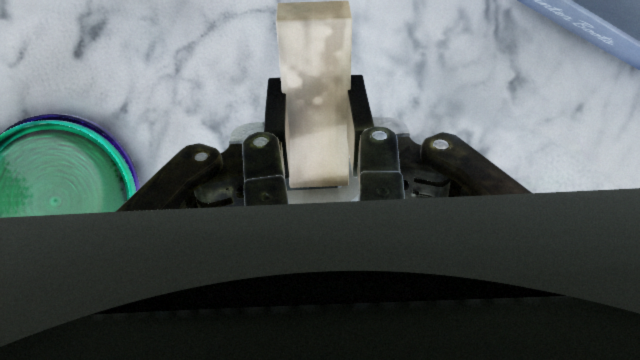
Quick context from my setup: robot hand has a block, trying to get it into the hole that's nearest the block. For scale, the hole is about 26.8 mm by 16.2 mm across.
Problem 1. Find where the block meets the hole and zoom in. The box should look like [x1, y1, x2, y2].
[190, 0, 450, 260]
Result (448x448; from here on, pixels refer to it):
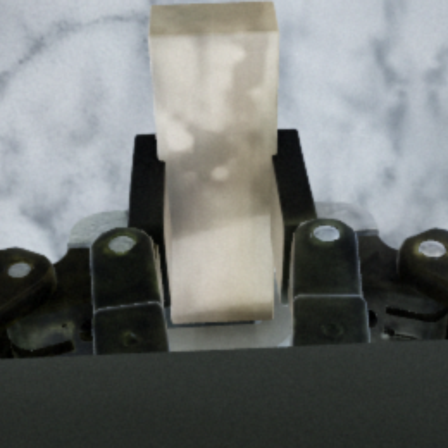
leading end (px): (221, 303)
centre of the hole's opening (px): (206, 306)
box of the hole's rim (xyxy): [153, 285, 261, 329]
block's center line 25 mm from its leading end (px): (219, 223)
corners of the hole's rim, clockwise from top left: (153, 291), (255, 285), (261, 323), (153, 329)
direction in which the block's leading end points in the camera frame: [0.02, 0.74, 0.67]
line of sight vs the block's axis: 48°
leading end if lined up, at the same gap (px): (205, 302)
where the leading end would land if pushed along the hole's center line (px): (221, 307)
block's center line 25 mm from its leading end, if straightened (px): (219, 218)

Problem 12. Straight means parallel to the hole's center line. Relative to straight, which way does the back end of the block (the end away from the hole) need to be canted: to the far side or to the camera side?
Far side

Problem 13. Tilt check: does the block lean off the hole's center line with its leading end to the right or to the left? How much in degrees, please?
0°

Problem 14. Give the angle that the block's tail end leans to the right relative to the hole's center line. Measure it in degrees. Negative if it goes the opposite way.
0

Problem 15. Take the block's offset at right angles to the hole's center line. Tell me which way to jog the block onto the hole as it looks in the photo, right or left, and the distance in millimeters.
Left, 4.0 millimeters

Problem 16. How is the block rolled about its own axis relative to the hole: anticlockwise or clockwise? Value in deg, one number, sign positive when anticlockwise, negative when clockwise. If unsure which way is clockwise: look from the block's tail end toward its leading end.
-2

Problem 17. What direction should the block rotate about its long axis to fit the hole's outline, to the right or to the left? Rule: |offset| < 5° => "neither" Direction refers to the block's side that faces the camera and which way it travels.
neither

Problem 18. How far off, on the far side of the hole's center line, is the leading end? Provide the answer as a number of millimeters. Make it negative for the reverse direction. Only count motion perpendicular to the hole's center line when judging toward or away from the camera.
-0.4

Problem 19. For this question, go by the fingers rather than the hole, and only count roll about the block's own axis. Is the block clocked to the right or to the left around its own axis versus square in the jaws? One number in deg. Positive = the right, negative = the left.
-1
